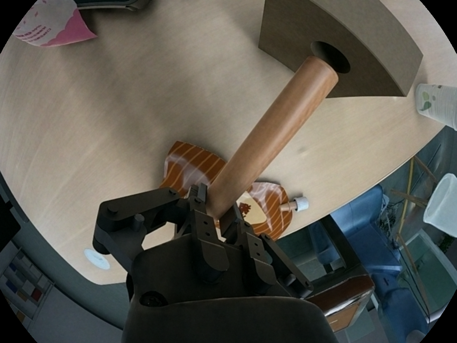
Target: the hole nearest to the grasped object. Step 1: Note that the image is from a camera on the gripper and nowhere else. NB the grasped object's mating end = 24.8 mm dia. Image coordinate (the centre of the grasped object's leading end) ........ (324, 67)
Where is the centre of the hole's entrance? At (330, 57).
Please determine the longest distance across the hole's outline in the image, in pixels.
47 px
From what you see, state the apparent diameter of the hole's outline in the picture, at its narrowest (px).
20 px
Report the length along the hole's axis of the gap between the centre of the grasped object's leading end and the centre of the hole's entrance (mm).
8.0 mm
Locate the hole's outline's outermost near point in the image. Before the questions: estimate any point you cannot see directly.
(336, 48)
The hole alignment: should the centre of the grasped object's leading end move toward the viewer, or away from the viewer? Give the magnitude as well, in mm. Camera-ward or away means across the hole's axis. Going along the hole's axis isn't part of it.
toward, 1.8 mm
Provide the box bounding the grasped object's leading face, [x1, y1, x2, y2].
[309, 54, 339, 79]
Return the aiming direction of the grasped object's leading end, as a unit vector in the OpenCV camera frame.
[0.54, -0.69, -0.48]
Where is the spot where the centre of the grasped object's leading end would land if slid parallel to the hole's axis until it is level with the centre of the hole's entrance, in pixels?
(330, 59)
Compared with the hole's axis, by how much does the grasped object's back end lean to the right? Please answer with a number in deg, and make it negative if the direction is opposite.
-2.5
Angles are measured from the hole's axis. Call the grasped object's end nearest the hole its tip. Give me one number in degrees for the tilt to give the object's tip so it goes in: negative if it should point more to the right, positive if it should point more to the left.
+2.5°
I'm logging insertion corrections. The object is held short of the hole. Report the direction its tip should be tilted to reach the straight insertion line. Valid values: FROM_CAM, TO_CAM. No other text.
FROM_CAM
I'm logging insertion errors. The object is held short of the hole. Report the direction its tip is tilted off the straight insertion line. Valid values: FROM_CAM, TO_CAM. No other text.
TO_CAM
